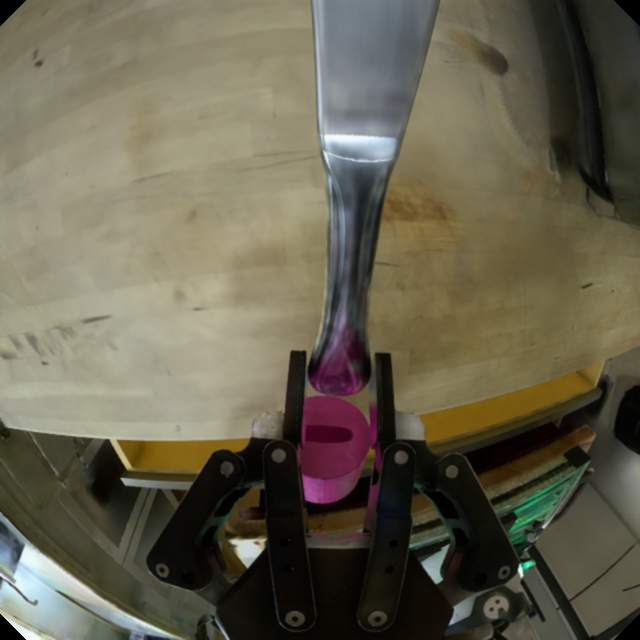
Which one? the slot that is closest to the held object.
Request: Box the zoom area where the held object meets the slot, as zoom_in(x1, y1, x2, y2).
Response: zoom_in(110, 110, 480, 480)
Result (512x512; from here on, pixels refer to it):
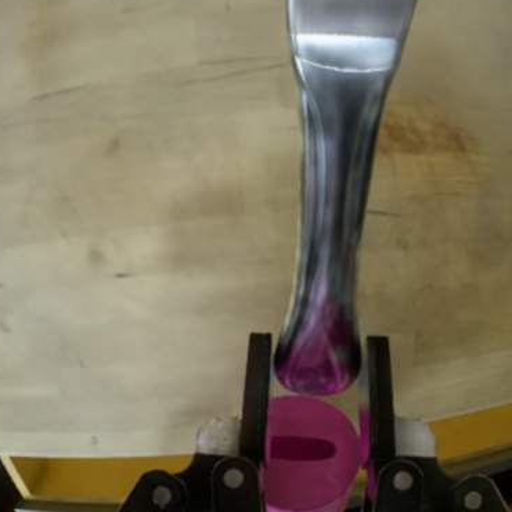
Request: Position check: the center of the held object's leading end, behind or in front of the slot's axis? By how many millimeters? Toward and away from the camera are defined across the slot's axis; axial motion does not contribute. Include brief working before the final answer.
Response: Leading end at [314, 390], slot at [295, 448]
Gap along the axis ≈ 21.4 mm
Pushed straight in, it lands at [311, 420]
Its miss has a component of 28.9 px away from the viewer
Scale that way ≈ 2.15 px/mm
Offset = 28.9 / 2.15 = 13.4 mm
Final answer: 13.4 mm behind
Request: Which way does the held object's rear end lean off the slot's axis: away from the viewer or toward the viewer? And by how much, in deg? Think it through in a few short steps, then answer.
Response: If it were straight, the held object would be seen about 35° from end-on
It's seen about 21° from end-on
Its rear end leans 35 - 21 = 14° toward the viewer, so its leading end points away from the viewer
Final answer: 14° toward
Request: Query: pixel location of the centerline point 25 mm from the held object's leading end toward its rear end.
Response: [317, 363]
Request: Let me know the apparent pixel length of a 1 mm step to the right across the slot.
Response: 2.6
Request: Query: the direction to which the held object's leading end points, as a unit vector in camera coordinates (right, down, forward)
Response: [0.01, 0.56, 0.83]
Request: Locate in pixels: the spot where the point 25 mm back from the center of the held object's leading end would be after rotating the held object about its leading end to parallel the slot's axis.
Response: [317, 346]
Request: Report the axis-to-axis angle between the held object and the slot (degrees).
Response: 14
